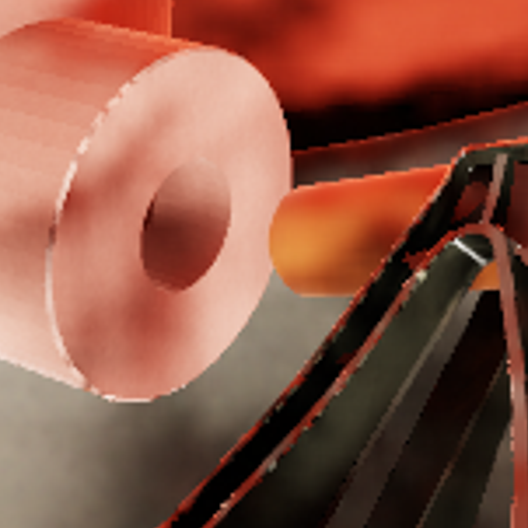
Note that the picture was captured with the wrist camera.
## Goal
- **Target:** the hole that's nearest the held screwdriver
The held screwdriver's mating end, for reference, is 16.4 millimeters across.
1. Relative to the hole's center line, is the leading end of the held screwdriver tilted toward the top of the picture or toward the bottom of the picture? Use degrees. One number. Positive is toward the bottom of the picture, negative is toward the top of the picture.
16.4
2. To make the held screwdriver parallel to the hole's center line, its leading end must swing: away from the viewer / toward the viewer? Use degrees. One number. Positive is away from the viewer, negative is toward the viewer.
-10.8
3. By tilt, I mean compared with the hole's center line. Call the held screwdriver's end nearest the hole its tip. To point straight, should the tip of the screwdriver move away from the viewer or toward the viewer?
toward
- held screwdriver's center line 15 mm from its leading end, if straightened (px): (374, 268)
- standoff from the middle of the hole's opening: 18.6 mm
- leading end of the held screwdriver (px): (286, 244)
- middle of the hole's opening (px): (188, 225)
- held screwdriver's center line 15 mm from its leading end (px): (369, 235)
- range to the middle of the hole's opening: 17.4 cm
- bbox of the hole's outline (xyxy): [140, 159, 231, 292]
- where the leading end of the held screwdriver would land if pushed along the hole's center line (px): (185, 215)
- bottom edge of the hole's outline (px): (167, 292)
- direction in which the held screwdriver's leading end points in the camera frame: [-0.86, 0.13, 0.49]
